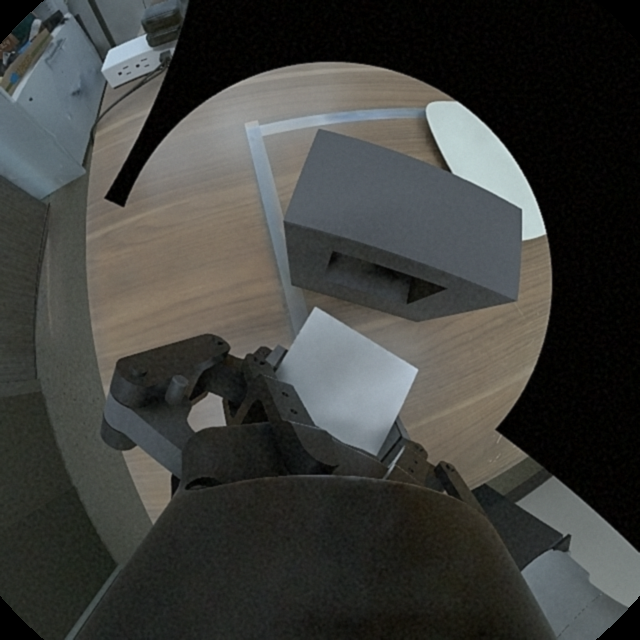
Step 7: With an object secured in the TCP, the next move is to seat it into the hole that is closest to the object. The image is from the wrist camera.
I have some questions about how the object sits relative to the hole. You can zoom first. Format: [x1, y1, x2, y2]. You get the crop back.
[270, 190, 550, 470]
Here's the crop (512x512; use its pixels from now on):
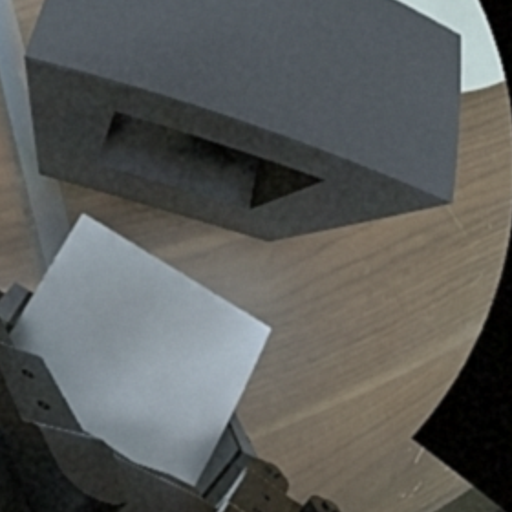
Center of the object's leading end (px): (148, 289)
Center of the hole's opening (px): (195, 169)
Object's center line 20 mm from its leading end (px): (121, 340)
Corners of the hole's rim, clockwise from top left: (114, 111), (325, 180), (249, 209), (95, 163)
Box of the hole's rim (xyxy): [95, 111, 325, 209]
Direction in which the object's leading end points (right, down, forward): [0.48, -0.82, 0.30]
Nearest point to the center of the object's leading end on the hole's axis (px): (164, 293)
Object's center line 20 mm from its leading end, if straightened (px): (133, 346)
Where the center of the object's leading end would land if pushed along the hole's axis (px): (180, 168)
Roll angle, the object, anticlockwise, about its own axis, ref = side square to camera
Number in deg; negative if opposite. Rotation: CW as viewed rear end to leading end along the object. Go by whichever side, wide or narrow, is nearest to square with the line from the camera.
-11
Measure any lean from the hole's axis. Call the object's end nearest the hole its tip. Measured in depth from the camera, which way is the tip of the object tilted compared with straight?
Away from the camera
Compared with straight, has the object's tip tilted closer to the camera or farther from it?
Farther from the camera.
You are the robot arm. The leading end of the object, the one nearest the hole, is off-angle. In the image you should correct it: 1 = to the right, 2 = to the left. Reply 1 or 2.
2
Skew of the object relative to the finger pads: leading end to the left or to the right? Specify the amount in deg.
0°
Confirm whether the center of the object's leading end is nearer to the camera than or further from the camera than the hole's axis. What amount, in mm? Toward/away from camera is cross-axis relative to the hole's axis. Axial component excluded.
Can't tell exactly from this view: probably between 3.0 mm nearer and 8.0 mm further. I'd look again from closer, or from another side.
